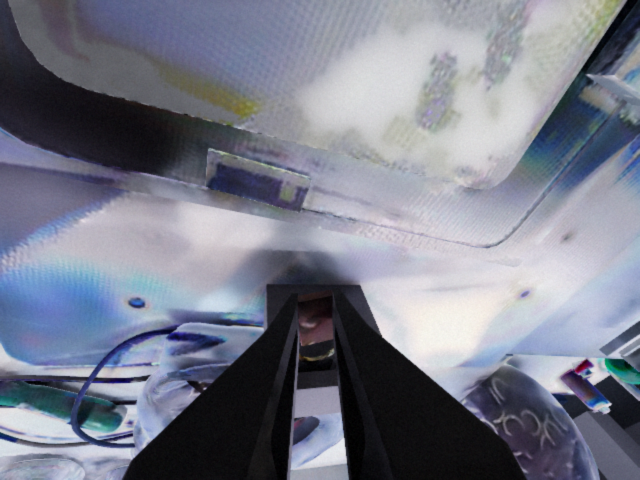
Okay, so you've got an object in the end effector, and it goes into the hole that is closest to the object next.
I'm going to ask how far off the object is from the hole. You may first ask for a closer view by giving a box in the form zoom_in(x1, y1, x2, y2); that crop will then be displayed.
zoom_in(250, 260, 370, 380)
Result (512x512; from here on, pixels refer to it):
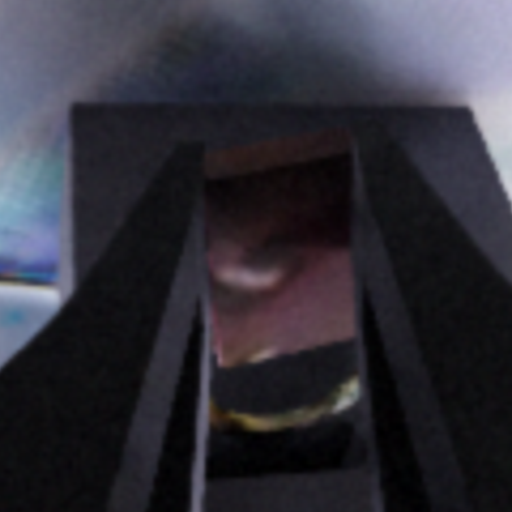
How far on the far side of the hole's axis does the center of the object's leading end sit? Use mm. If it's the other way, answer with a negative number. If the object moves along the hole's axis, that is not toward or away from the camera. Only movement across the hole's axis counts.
3.8
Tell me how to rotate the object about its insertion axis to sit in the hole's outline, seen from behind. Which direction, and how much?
Clockwise, 4 degrees
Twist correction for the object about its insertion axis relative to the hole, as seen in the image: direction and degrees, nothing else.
clockwise 4°
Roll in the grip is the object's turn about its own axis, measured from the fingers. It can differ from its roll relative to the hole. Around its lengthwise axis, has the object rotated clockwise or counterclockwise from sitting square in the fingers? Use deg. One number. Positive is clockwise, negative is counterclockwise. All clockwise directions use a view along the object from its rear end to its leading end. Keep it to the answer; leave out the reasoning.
-13
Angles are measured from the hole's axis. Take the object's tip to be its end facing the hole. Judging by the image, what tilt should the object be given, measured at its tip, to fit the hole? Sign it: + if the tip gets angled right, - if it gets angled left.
-11°
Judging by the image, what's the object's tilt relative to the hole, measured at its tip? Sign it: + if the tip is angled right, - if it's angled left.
11°
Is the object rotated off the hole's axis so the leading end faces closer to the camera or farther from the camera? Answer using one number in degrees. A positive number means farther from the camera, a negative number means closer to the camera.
3
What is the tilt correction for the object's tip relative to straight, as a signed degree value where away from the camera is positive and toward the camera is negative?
-3°
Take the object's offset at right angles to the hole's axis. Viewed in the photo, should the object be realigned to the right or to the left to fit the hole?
Left
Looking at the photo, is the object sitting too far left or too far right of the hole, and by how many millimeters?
Too far right, 3.4 mm
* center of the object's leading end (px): (289, 428)
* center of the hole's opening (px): (252, 451)
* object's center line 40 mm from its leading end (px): (280, 200)
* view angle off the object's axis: 32°
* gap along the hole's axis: 0.7 mm
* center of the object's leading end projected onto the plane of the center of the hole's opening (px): (288, 432)
